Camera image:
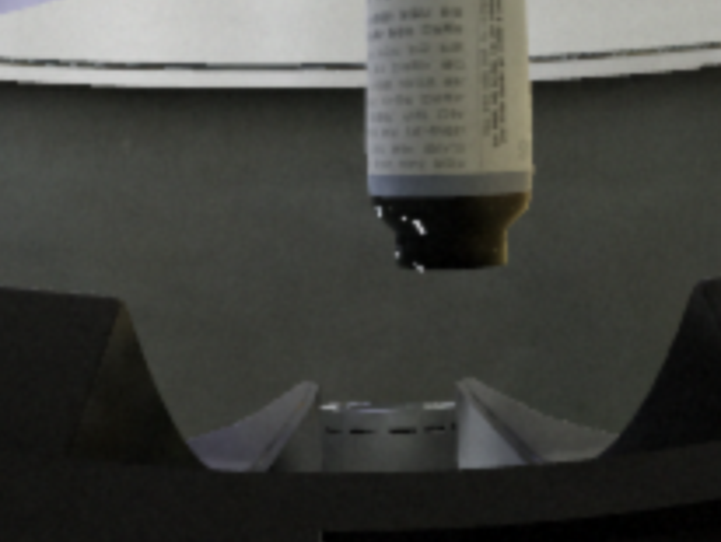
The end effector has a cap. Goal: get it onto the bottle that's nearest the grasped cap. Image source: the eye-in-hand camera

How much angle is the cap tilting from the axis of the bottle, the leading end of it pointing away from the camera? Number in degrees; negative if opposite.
11
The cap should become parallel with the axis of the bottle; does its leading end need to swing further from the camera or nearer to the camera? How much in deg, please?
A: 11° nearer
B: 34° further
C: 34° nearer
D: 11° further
A
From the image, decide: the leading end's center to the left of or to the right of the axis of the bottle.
Left
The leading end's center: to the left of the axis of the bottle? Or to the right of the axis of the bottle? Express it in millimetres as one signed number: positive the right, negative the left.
-9.4
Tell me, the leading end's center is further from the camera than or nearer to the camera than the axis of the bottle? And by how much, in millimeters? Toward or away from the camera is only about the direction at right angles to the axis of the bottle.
Hard to tell from this view: somewhere between 5.0 mm further and 25.0 mm further. I'd look again from closer, or from another side.
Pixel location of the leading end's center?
(388, 406)
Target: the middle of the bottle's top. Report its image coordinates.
(451, 264)
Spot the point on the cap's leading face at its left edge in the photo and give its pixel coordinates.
(318, 406)
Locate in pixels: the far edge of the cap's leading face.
(390, 402)
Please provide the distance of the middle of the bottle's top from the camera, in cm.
15.6 cm
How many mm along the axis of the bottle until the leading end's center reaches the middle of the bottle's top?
23.8 mm
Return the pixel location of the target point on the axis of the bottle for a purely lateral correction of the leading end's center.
(452, 417)
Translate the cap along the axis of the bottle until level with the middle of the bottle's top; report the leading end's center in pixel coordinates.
(387, 260)
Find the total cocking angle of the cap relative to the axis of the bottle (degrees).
11°
